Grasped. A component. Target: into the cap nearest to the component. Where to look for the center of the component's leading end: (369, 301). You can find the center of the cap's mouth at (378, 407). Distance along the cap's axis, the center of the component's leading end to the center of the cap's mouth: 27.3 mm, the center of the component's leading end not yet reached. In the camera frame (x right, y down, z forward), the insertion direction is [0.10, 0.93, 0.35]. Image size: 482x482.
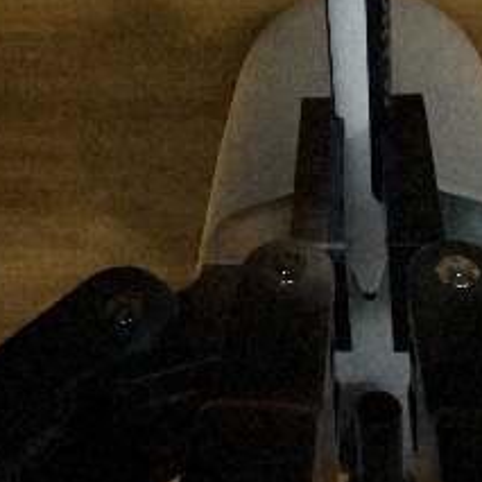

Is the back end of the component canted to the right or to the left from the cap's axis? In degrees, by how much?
1° right

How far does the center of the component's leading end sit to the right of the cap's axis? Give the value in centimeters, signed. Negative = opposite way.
0.0

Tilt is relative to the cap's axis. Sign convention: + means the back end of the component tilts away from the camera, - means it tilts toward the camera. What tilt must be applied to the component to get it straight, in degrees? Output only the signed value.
+7

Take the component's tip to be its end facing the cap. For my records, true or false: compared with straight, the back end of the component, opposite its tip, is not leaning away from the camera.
True

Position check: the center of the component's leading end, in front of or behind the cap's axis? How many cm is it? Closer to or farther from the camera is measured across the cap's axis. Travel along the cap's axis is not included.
0.0 cm

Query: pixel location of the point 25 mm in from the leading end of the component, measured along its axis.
(365, 201)

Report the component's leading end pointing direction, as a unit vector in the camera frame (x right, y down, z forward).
[0.10, 0.88, 0.47]

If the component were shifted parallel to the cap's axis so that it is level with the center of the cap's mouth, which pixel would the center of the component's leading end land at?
(376, 407)

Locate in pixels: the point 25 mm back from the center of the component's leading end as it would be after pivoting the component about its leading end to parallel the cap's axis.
(363, 191)

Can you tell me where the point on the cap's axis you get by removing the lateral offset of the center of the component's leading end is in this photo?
(371, 301)
